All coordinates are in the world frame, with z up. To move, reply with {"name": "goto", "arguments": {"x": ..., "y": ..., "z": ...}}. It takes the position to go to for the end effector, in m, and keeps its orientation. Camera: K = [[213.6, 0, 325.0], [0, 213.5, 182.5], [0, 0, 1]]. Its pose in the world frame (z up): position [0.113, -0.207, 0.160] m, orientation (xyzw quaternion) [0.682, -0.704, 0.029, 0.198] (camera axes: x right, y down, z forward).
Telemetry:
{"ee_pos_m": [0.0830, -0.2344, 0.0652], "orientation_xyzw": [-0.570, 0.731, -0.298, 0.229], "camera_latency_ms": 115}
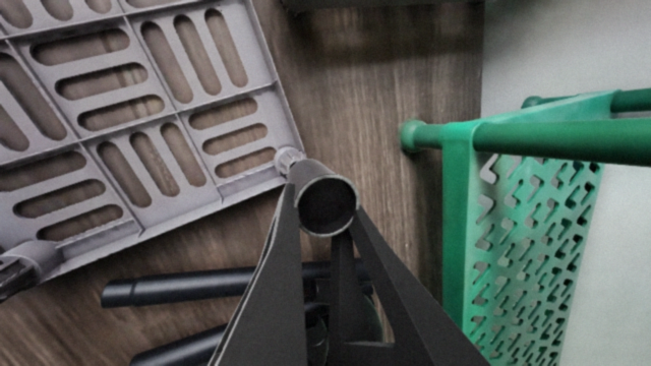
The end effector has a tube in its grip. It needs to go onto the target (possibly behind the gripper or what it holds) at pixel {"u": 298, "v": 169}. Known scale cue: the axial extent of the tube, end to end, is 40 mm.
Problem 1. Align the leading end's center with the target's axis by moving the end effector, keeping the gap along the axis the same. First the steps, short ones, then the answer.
Now at [0.0830, -0.2344, 0.0652]
Move by [0.0001, 0.0003, 0.0000]
x: 0.0830 + 0.0001 = 0.0831
y: -0.2344 + 0.0003 = -0.2341
z: 0.0652 + 0.0000 = 0.0652
So: {"name": "goto", "arguments": {"x": 0.0831, "y": -0.2341, "z": 0.0652}}
